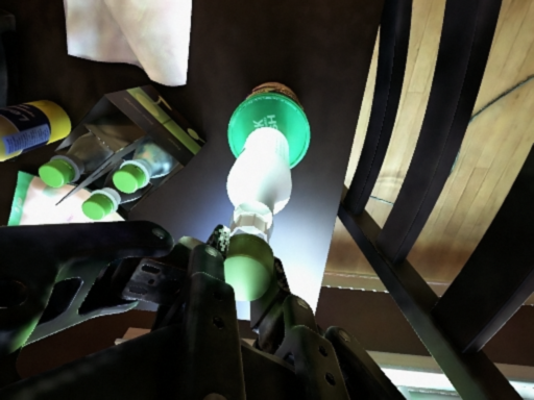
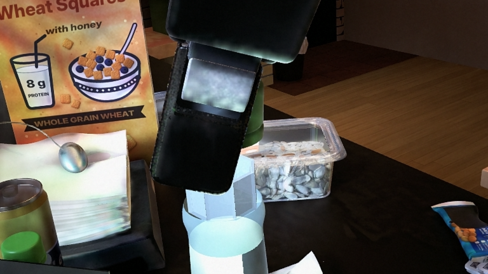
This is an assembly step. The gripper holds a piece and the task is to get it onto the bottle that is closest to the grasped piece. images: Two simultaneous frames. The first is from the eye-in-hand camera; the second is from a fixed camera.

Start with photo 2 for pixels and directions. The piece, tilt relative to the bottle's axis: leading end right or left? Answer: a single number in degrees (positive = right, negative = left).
-4

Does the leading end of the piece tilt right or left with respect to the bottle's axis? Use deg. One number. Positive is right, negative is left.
-4

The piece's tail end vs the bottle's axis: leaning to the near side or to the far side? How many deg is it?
far side, 2 deg

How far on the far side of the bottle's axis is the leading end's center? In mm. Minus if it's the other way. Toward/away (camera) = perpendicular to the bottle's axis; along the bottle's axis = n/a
-1

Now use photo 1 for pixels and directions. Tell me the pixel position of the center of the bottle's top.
(247, 242)

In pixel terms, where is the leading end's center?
(246, 257)

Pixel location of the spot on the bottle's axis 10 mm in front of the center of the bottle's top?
(245, 255)

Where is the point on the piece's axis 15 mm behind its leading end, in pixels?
(241, 277)

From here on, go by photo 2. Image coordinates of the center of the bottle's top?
(219, 167)

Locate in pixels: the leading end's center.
(216, 134)

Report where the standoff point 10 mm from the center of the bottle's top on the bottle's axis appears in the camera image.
(216, 137)

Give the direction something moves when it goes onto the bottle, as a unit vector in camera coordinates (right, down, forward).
[0.07, 0.92, 0.39]

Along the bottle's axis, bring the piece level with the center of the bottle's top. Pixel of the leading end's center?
(220, 168)

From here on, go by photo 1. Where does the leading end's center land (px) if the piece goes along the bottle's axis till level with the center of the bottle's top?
(248, 243)
